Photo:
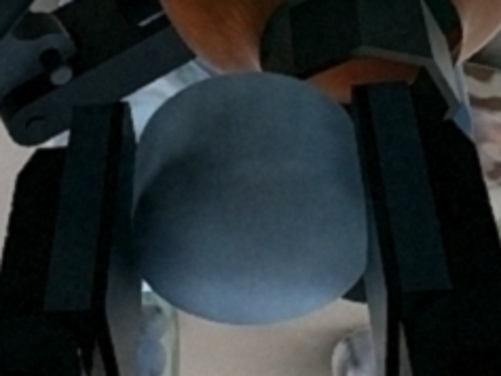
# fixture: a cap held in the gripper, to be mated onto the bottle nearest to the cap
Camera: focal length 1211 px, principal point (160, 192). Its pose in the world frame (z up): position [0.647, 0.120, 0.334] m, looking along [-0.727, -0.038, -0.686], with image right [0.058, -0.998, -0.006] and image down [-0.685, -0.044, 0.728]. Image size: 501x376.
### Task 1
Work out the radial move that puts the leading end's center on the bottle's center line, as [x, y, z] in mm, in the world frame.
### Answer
[4.9, -15.3, 0.0]
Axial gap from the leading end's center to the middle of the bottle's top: 0.0036 m
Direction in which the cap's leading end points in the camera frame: [0.03, -0.69, 0.72]
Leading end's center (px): (248, 156)
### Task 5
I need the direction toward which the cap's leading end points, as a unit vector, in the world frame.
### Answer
[-0.05, -0.02, -1.00]
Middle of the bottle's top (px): (366, 116)
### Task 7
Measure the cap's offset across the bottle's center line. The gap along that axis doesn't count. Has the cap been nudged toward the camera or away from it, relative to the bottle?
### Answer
Away from it
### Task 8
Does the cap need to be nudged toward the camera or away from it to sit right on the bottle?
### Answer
Toward it
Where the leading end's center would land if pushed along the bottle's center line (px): (246, 137)
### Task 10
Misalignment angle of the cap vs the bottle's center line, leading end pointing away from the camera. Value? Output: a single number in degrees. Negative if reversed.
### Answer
+3
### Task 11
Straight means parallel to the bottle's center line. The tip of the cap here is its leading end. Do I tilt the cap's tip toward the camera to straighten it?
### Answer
Yes.
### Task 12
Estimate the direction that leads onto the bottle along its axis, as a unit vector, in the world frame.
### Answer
[0.00, 0.00, -1.00]
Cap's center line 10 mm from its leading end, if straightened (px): (251, 212)
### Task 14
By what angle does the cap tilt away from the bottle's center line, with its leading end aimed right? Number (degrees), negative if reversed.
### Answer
+1
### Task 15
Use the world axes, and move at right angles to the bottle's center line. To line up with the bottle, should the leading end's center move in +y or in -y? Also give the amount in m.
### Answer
0.0153 m -y
